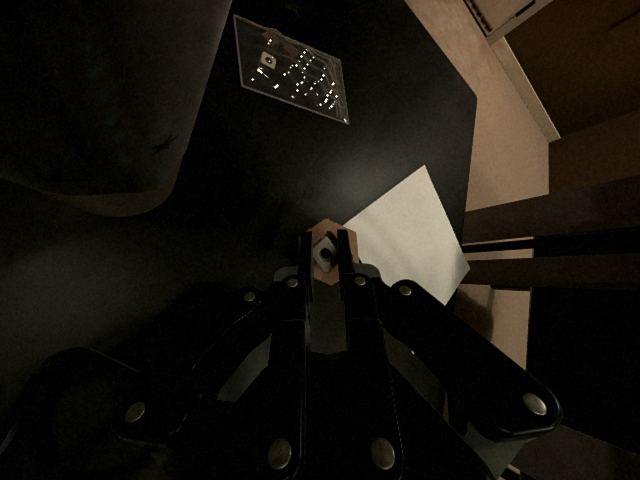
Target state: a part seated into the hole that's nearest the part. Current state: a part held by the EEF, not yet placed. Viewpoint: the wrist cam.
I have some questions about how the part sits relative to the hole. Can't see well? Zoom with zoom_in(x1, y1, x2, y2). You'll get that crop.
zoom_in(270, 210, 370, 310)
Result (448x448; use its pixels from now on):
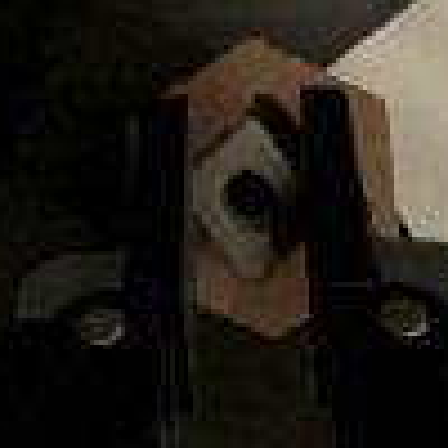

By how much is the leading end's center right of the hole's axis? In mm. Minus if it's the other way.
-2.0

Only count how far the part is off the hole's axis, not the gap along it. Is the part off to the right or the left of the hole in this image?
The left
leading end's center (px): x=249, y=190
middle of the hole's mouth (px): x=262, y=186
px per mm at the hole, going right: 6.6
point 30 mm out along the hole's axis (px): x=268, y=188
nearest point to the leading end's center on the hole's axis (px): x=262, y=187
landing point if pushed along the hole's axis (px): x=249, y=189
